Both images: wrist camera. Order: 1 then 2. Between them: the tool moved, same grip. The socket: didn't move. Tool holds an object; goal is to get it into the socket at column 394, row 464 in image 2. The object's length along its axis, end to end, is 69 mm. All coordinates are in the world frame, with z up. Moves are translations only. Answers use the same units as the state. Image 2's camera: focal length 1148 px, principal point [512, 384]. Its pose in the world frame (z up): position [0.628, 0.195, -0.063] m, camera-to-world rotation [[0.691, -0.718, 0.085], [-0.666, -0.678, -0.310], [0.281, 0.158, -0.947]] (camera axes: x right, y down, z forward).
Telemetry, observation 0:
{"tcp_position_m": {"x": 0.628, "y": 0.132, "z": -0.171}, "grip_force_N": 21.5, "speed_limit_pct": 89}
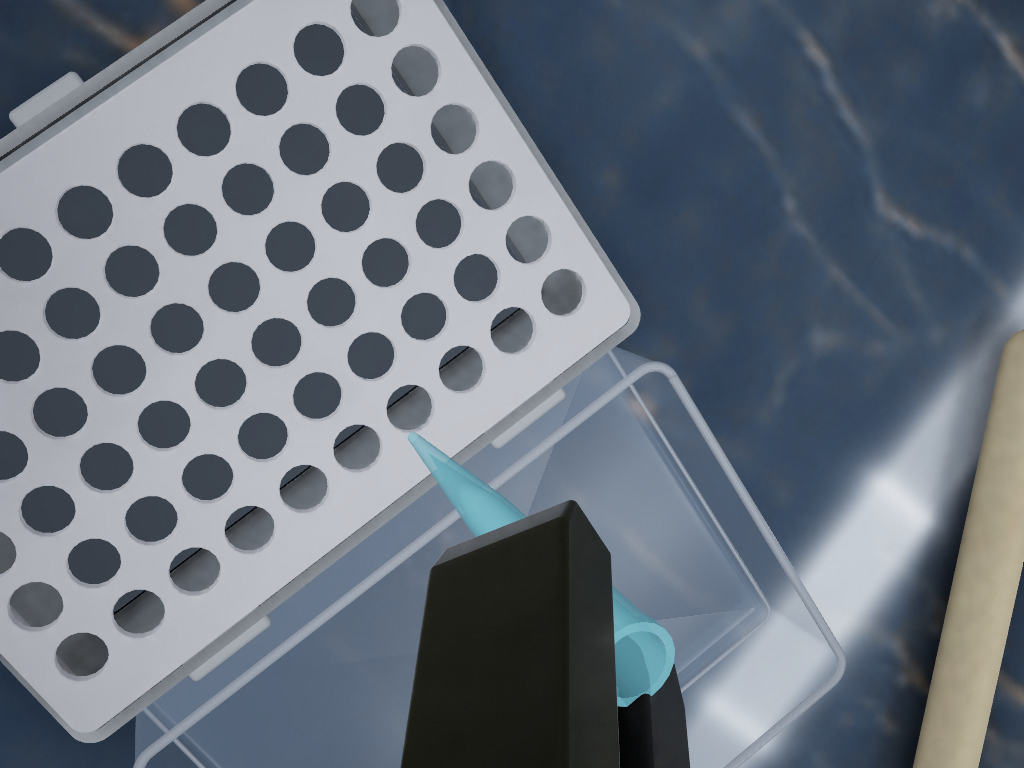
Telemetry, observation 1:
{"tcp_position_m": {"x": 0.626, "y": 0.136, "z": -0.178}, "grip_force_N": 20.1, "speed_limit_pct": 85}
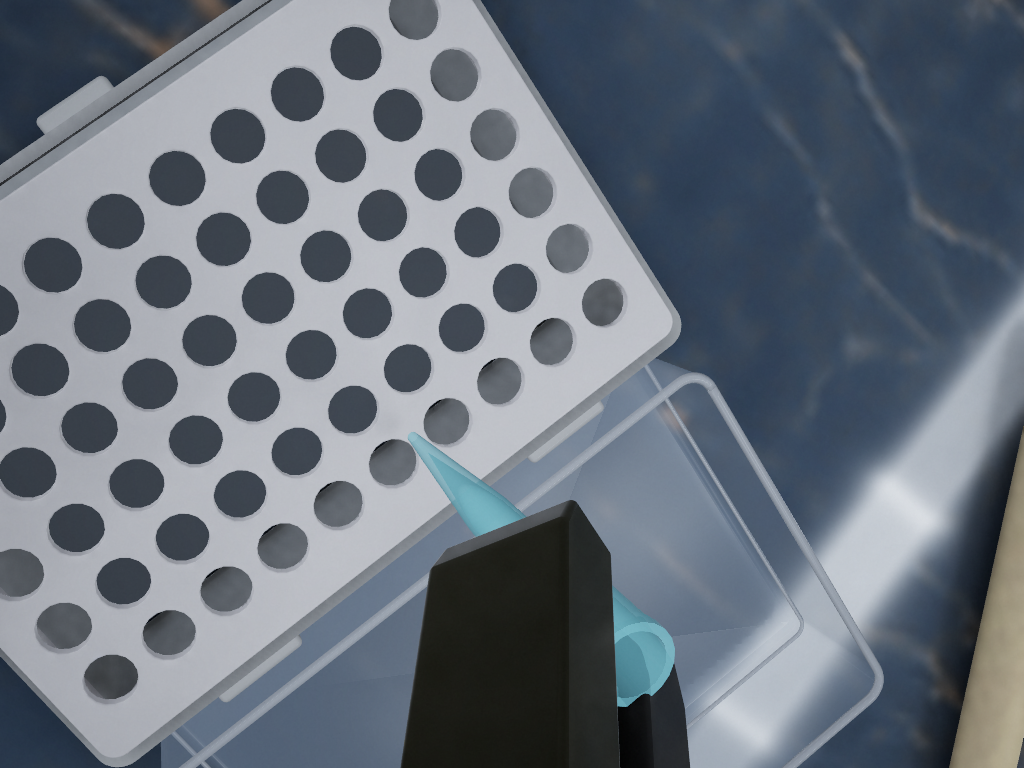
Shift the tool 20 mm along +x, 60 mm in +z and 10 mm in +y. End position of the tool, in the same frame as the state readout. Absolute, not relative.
{"x": 0.646, "y": 0.146, "z": -0.118}
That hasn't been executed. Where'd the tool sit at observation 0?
{"x": 0.628, "y": 0.132, "z": -0.171}
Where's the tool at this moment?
{"x": 0.626, "y": 0.136, "z": -0.178}
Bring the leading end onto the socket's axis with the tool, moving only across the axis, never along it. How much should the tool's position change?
{"x": -0.005, "y": -0.002, "z": 0.000}
